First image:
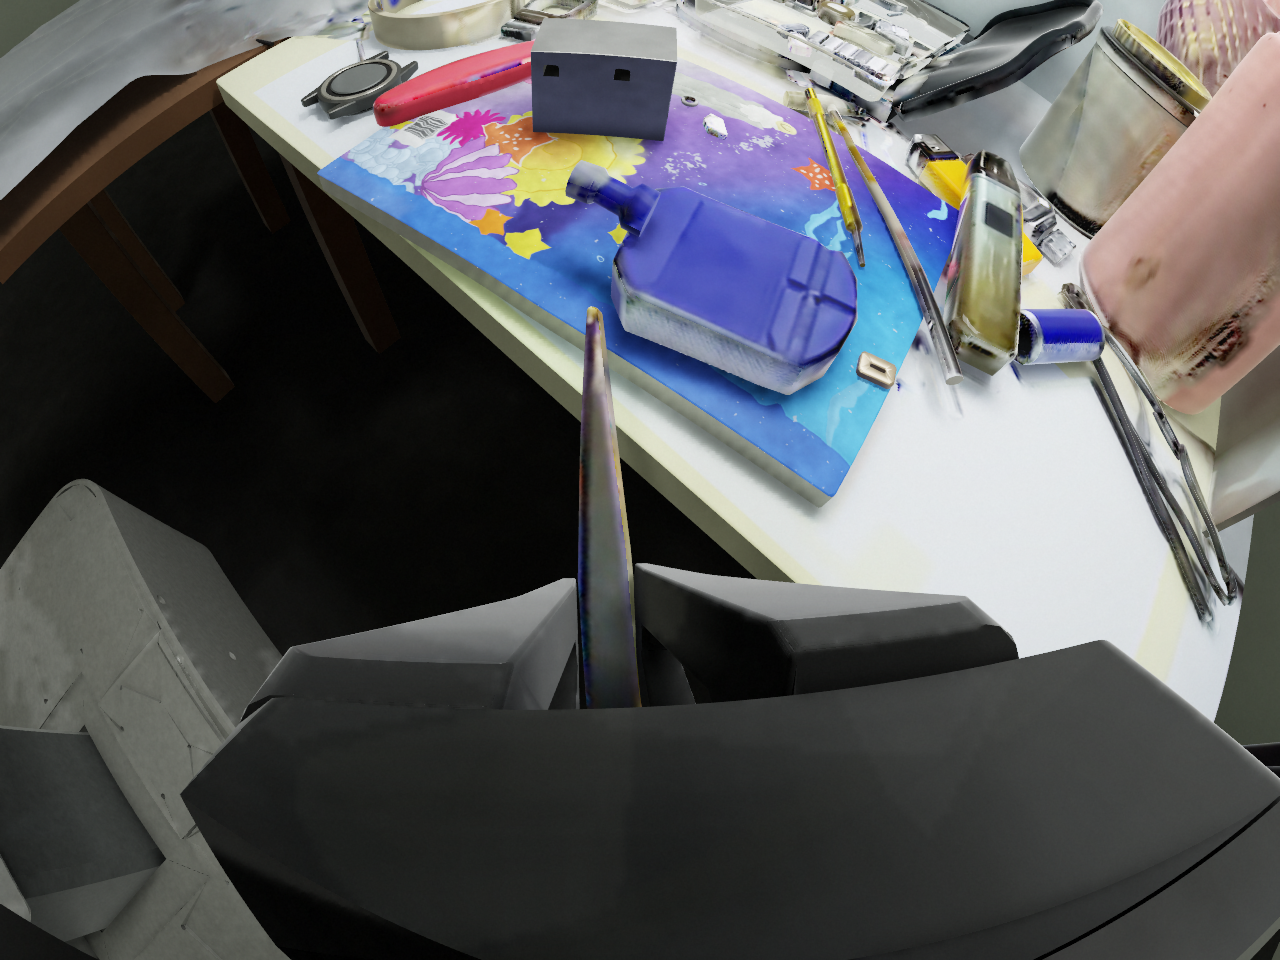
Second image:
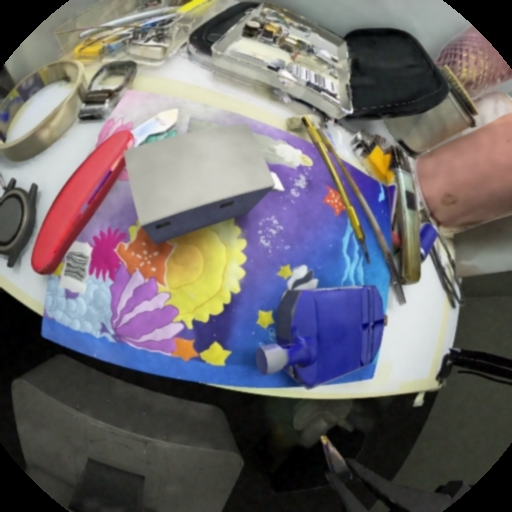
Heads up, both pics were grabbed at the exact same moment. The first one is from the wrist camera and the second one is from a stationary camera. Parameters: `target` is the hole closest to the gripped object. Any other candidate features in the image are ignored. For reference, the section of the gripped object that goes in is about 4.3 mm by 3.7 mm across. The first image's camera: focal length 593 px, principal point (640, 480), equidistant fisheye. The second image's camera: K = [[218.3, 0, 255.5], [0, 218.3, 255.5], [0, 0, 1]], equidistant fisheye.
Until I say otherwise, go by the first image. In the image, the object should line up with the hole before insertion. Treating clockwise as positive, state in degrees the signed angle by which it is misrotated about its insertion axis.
-22°
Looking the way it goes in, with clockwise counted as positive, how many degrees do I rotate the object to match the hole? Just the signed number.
+22
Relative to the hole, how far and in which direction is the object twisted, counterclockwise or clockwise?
It's twisted 22° counterclockwise.
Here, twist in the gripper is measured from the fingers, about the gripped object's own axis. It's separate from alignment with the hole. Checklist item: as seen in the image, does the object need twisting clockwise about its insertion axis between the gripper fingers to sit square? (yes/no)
Yes
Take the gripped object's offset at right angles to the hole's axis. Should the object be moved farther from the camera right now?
Yes
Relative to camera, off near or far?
Near
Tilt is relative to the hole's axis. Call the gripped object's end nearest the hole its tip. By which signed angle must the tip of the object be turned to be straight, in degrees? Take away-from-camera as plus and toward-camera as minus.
+13°
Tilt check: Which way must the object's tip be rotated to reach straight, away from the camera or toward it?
The tip must be rotated 13° away from the camera.
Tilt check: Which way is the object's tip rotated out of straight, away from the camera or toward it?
The tip is rotated 13° toward the camera.
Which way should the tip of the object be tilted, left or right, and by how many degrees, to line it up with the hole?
Right, 7 degrees
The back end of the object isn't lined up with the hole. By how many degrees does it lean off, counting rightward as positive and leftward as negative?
+7°
